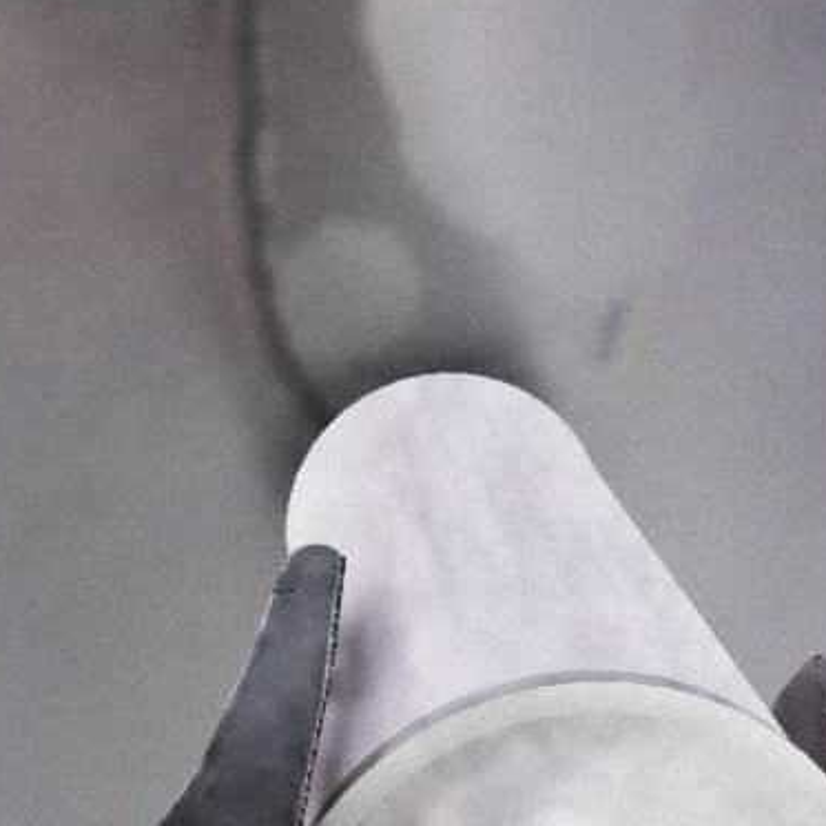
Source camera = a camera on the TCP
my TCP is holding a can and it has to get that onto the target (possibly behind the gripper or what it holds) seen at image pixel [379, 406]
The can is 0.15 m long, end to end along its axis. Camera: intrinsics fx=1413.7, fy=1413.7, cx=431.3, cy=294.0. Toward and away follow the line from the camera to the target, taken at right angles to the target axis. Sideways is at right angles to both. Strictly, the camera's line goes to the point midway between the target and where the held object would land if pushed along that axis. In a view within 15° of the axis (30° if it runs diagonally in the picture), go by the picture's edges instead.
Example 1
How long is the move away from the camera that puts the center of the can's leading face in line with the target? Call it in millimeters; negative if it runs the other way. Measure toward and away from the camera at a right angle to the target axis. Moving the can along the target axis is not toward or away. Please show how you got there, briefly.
Leading end at (445, 525), target at (379, 406)
Gap along the axis ≈ 15.0 mm
Pushed straight on, it lands at (432, 501)
Its miss has a component of 108.5 px further from the camera
Scale that way ≈ 5.58 px/mm
Offset = 108.5 / 5.58 = 19.4 mm
Answer: -19.4
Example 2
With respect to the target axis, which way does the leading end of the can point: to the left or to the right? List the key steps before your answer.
Leading end at (445, 525)
50 mm back along its center line: (482, 647)
If it were straight, that would be at (505, 633)
The difference has a component of 27.5 px to the left
At about 7.73 px/mm, that's 27.5 / 7.73 = 3.6 mm
Its back end leans asin(3.6 / 50) = 4° that way, so its leading end points to the right
Answer: Right
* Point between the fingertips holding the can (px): (563, 634)
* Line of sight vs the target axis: 13°
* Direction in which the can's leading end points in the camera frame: [-0.09, -0.16, 0.98]
